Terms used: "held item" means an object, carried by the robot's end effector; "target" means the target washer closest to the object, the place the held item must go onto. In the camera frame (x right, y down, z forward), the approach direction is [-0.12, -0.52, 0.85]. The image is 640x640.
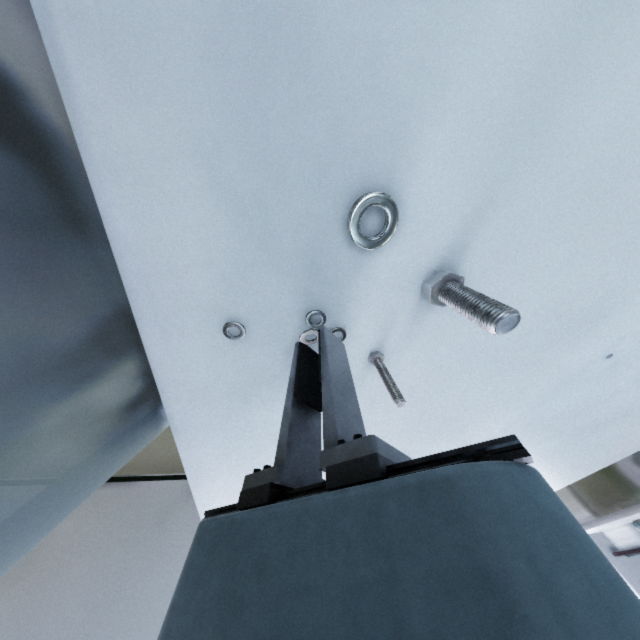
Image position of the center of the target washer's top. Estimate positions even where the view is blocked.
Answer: (315, 320)

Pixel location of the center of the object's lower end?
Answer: (310, 336)

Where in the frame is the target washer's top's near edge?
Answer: (314, 310)

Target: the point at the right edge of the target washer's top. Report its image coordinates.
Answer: (326, 318)

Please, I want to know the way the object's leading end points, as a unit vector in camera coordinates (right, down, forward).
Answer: [-0.18, -0.74, 0.65]

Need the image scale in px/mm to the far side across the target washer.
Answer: 0.9

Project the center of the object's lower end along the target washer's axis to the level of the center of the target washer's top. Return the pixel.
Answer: (309, 324)

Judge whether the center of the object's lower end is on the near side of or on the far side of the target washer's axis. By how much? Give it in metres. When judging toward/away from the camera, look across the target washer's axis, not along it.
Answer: Far side, 0.0037 m

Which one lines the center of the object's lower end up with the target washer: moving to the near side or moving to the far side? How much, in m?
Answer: Near side, 0.0037 m

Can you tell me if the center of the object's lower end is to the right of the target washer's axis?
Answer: No

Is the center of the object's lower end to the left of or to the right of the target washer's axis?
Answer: Left

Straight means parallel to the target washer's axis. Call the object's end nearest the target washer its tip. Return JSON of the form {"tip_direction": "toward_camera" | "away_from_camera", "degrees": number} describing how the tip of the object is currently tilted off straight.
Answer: {"tip_direction": "toward_camera", "degrees": 18}
